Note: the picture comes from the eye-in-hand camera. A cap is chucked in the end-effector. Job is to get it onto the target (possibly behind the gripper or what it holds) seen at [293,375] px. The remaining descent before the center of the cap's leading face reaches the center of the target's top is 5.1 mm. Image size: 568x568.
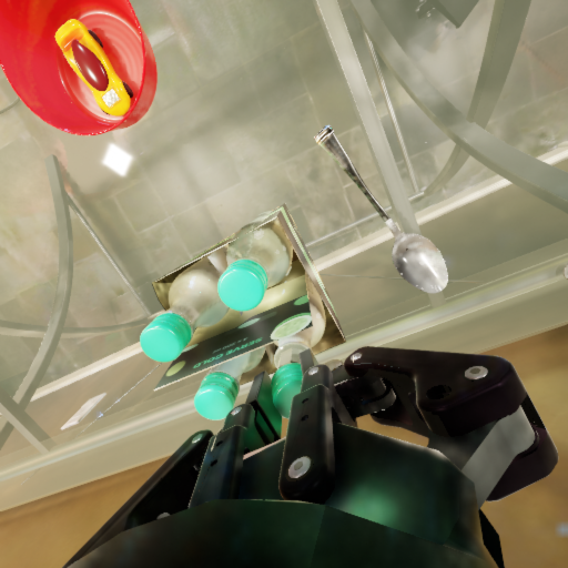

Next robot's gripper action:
Tilt the cap's rear end 9° left and 4° farther from the camera, pivoting on its leading end. Then push it straight on.

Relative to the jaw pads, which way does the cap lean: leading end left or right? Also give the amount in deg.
1° left

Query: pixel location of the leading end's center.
(292, 381)

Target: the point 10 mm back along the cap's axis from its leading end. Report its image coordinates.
(295, 392)

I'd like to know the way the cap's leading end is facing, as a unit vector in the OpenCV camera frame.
[-0.09, -0.28, 0.96]

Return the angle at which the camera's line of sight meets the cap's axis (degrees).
36

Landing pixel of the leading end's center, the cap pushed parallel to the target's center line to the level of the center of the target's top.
(293, 376)

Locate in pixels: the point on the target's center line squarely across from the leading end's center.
(293, 381)
